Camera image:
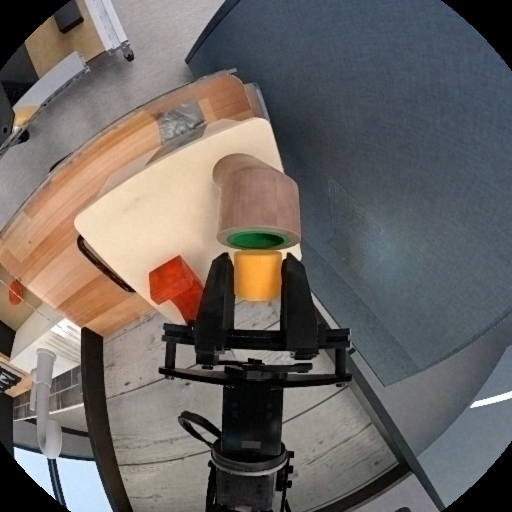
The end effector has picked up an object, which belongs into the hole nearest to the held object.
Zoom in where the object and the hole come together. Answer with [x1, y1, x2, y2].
[210, 210, 310, 310]
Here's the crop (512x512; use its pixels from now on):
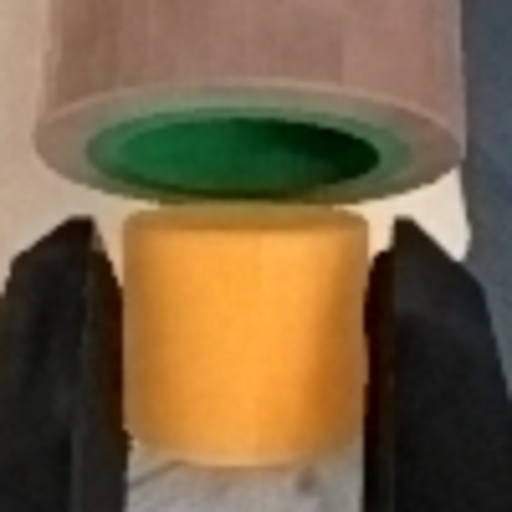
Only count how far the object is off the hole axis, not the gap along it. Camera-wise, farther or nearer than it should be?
Farther
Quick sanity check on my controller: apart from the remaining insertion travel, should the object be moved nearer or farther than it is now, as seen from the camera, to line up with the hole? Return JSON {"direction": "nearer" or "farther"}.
{"direction": "nearer"}
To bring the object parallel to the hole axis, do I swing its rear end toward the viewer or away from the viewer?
toward
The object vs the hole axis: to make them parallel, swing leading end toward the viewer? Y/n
no
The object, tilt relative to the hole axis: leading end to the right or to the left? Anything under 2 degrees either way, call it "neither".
neither
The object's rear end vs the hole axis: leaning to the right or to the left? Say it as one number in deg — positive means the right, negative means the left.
+1.0
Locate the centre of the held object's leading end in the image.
(245, 213)
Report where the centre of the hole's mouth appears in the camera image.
(248, 159)
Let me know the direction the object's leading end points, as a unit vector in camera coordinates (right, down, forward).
[0.00, -0.99, -0.14]
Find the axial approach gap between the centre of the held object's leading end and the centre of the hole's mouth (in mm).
4.8
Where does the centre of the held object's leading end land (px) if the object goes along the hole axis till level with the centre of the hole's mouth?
(245, 172)
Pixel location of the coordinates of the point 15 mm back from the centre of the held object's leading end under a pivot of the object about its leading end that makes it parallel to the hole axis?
(242, 349)
